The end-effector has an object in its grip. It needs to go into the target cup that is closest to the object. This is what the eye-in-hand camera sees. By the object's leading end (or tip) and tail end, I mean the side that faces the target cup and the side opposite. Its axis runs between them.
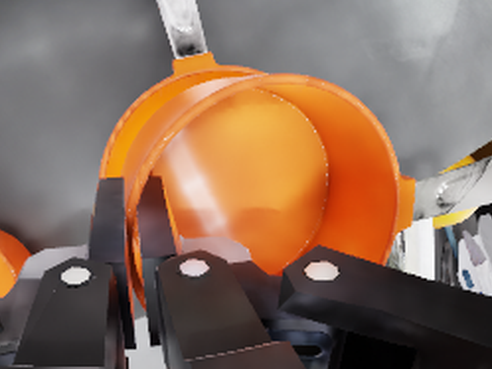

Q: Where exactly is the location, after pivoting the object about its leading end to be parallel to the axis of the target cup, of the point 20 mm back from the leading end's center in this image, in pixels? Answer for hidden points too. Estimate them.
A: (247, 194)

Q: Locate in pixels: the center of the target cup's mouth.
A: (227, 189)

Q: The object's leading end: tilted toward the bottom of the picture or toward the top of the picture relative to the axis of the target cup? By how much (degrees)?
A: 15° up

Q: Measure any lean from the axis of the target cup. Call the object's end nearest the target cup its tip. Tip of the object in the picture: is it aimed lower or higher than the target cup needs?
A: higher

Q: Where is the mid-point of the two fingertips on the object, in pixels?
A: (132, 215)

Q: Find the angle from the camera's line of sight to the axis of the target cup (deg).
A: 9

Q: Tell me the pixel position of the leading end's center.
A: (233, 193)

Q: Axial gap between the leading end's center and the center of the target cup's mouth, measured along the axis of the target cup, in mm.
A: Can't tell exactly from nearly end-on: about 9 to 26 mm. A side view would help.

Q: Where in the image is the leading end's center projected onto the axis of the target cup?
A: (236, 189)

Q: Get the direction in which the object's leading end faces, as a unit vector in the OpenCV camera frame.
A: [-0.28, -0.09, 0.96]

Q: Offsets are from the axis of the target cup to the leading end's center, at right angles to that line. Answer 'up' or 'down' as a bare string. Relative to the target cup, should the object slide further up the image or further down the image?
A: up

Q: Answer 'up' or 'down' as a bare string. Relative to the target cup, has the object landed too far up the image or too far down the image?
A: down

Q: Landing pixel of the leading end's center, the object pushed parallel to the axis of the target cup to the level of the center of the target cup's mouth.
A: (225, 192)

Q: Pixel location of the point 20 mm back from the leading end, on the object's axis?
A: (258, 213)

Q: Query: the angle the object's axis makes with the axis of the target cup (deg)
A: 18
